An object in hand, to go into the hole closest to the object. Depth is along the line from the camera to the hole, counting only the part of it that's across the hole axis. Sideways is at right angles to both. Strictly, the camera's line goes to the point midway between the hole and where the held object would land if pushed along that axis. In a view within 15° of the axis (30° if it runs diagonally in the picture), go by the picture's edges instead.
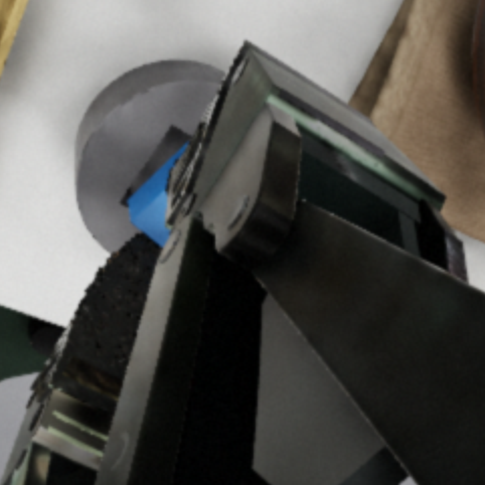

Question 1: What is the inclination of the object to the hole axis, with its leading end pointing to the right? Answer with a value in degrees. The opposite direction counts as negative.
+1
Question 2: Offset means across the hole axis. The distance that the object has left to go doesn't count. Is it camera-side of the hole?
Yes.
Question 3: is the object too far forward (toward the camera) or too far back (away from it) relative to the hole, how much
too far forward, 1.5 mm
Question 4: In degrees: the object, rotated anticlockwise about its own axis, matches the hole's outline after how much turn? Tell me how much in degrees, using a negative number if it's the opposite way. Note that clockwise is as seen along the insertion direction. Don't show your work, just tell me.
+12
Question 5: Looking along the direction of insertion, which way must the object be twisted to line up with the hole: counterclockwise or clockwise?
counterclockwise
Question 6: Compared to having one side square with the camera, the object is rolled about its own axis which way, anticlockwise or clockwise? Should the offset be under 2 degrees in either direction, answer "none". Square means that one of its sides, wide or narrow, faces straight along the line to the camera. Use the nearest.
Anticlockwise
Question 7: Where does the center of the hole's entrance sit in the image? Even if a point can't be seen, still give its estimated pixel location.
(185, 186)
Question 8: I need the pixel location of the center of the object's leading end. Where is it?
(191, 196)
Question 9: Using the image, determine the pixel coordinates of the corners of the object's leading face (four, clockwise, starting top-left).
(127, 199), (192, 136), (253, 193), (189, 251)
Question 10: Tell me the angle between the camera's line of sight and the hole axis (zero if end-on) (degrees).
30 degrees
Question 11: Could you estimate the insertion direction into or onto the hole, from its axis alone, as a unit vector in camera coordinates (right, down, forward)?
[-0.14, -0.47, 0.87]
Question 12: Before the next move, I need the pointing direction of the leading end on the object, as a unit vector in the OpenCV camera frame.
[-0.10, -0.43, 0.90]
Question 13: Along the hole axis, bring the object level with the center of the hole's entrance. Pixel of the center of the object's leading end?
(184, 180)
